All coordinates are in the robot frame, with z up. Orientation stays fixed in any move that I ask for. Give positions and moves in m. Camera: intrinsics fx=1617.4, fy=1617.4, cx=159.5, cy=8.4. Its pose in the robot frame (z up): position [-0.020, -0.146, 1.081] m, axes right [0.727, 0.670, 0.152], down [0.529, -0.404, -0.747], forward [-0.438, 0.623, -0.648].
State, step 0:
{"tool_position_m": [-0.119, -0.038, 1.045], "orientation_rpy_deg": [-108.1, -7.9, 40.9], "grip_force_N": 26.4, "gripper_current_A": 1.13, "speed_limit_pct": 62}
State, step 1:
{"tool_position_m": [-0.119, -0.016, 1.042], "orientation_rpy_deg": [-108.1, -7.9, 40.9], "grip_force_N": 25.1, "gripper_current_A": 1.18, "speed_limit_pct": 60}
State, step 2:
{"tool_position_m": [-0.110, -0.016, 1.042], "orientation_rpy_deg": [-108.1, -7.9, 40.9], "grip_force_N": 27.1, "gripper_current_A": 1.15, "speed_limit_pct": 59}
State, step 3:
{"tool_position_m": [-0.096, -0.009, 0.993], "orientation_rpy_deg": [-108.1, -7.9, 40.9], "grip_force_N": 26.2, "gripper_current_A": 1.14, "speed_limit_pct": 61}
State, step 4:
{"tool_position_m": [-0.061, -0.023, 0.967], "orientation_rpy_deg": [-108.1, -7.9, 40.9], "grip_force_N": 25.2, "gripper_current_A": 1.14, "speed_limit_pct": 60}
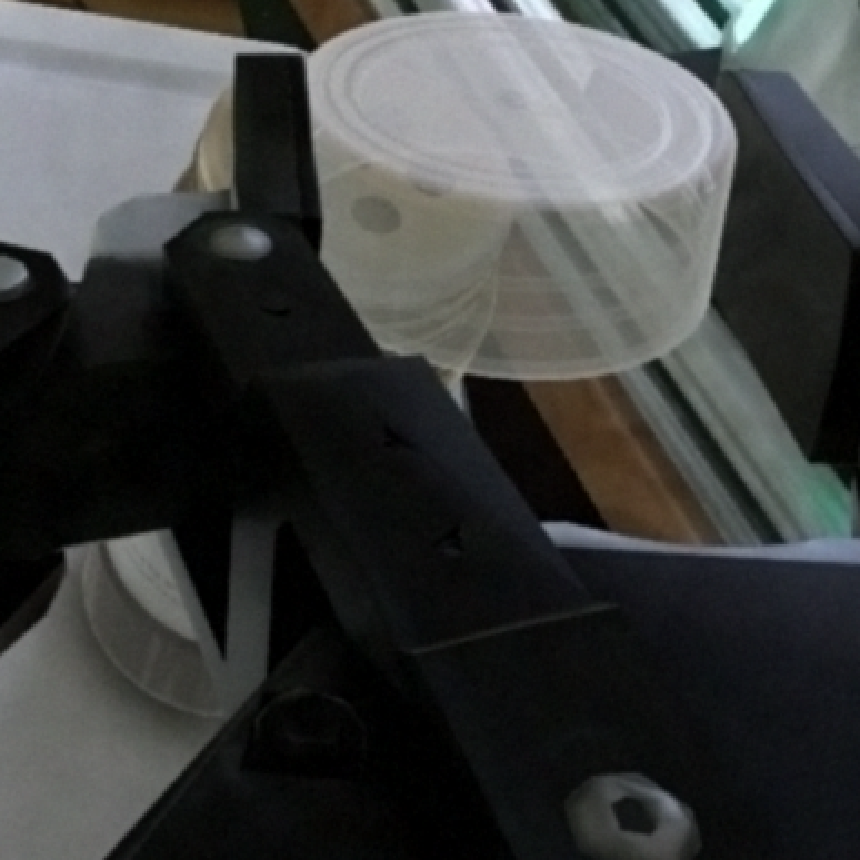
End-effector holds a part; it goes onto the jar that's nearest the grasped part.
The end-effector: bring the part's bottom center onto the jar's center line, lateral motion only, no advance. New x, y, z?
[-0.085, -0.007, 0.967]
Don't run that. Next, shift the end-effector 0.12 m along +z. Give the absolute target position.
[-0.061, -0.023, 1.087]
